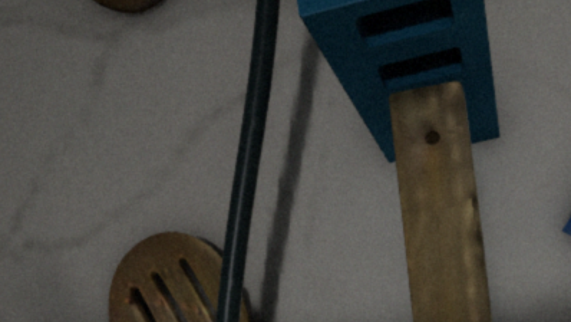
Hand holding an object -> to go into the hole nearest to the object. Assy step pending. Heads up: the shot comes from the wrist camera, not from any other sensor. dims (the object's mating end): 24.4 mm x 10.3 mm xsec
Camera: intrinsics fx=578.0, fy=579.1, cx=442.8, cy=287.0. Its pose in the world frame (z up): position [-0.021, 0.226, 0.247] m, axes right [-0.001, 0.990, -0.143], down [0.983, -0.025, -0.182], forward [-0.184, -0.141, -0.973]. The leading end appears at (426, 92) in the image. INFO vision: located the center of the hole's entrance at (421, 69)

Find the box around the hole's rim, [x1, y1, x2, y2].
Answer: [375, 46, 464, 90]
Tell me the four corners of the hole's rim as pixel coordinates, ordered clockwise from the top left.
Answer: (375, 67), (459, 46), (464, 70), (386, 90)
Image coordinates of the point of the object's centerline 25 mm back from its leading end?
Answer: (434, 162)
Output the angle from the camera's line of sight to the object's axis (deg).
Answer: 58
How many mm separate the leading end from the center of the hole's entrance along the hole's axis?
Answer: 12.8 mm
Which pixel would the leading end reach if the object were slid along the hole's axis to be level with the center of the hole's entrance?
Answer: (419, 58)
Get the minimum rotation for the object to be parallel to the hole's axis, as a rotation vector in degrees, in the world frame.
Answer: [0, 1, 3]
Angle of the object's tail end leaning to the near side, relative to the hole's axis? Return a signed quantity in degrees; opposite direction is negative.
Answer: 1
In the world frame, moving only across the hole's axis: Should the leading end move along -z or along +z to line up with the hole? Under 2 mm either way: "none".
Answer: -z
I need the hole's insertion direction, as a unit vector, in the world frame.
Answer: [-0.98, -0.18, 0.00]
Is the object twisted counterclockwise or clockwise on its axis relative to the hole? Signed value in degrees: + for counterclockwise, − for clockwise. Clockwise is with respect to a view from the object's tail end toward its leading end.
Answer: 1
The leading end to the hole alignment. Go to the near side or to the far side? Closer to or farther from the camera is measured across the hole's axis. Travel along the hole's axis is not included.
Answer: far side
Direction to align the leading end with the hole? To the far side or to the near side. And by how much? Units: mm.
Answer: 6.2 mm to the far side
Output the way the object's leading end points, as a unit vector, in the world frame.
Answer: [-0.99, -0.12, -0.03]
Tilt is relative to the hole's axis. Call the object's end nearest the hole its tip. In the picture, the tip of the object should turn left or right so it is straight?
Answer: left
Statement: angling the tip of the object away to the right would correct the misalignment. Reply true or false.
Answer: false
